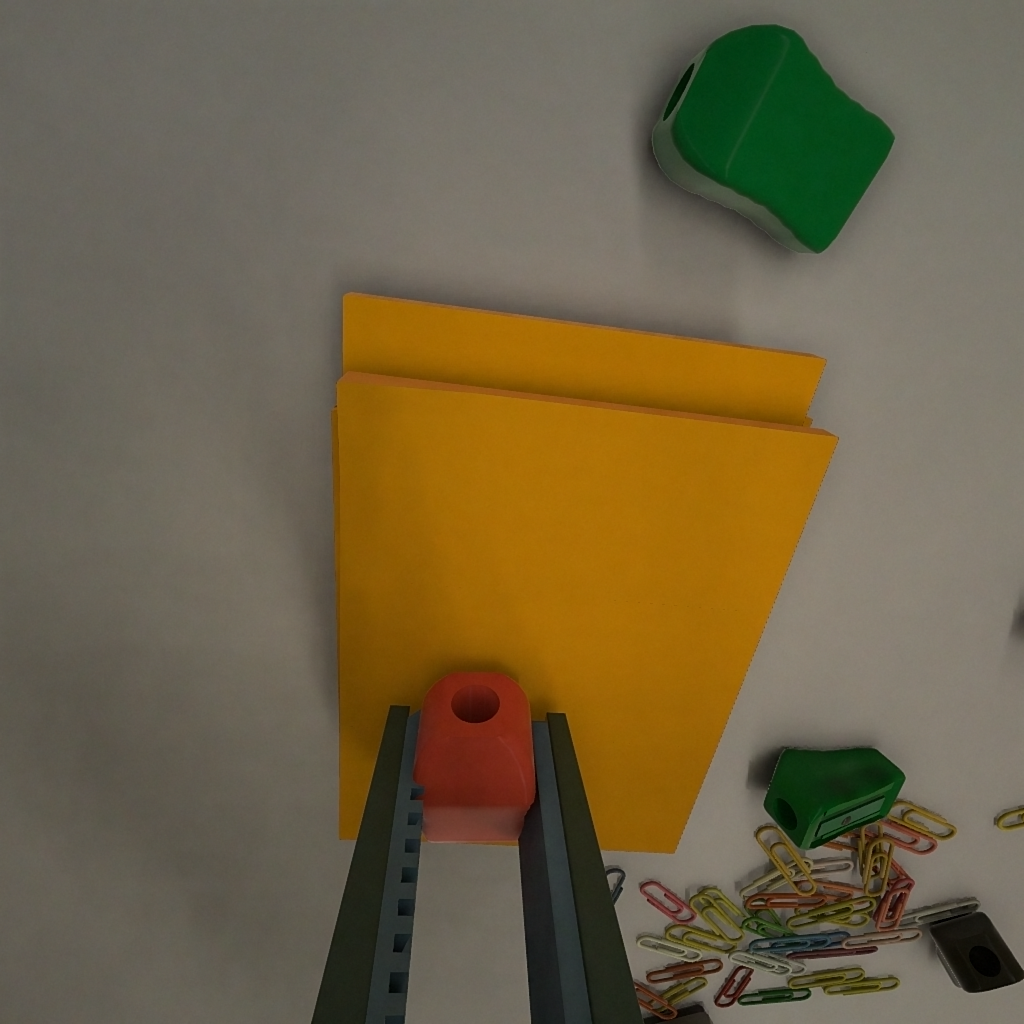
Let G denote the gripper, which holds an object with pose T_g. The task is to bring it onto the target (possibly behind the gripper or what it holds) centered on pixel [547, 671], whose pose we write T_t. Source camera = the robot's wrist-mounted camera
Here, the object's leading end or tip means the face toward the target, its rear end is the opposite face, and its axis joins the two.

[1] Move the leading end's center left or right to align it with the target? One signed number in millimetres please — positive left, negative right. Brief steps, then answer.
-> Leading end at [476, 738], target at [547, 671]
Gap along the axis ≈ 3.6 mm
Pushed straight on, it lands at [476, 723]
Its miss has a component of 73.3 px left
Scale that way ≈ 5.25 px/mm
Offset = 73.3 / 5.25 = 14.0 mm
=> -14.0
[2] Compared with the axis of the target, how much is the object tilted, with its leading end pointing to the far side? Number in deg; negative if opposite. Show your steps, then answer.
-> If it were straight, the object would be seen about 47° from end-on
It's seen about 52° from end-on
Its rear end leans 52 - 47 = 5° to the far side, so its leading end points to the near side
=> -5
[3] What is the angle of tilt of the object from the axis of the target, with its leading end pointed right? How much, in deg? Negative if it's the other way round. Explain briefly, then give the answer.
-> Leading end at [476, 738]
10 mm back along its center line: [474, 786]
If it were straight, that would be at [474, 783]
The difference has a component of 0.6 px left
At about 5.76 px/mm, that's 0.6 / 5.76 = 0.1 mm
Its rear end leans asin(0.1 / 10) = 1° that way, so its leading end points right
=> 1
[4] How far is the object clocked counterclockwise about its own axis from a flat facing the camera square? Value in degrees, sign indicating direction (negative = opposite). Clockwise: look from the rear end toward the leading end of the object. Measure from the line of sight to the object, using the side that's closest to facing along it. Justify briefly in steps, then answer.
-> Across its leading end, its midline runs from [424, 738] to [526, 738]
Square to the camera, that would run from [424, 737] to [526, 738]
So it's rolled about 1° counterclockwise
=> 1
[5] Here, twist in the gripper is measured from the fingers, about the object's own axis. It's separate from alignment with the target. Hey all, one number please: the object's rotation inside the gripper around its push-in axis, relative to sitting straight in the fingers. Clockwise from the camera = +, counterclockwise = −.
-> -5°
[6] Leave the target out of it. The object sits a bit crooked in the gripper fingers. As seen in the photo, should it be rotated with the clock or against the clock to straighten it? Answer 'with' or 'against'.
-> with
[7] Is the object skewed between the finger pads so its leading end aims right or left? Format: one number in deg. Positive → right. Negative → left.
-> 1
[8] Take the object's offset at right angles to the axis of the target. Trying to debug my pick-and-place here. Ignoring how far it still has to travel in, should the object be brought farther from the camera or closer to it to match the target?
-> Closer
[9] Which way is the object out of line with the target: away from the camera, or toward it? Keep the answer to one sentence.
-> It is out of line away from the camera.
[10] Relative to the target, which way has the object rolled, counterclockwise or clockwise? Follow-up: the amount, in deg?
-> counterclockwise, 6°
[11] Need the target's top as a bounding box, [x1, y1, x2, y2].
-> [338, 389, 823, 852]
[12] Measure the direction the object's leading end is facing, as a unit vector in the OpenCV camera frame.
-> [-0.03, -0.50, 0.86]
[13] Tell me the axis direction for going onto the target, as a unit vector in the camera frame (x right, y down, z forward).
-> [-0.04, -0.44, 0.90]
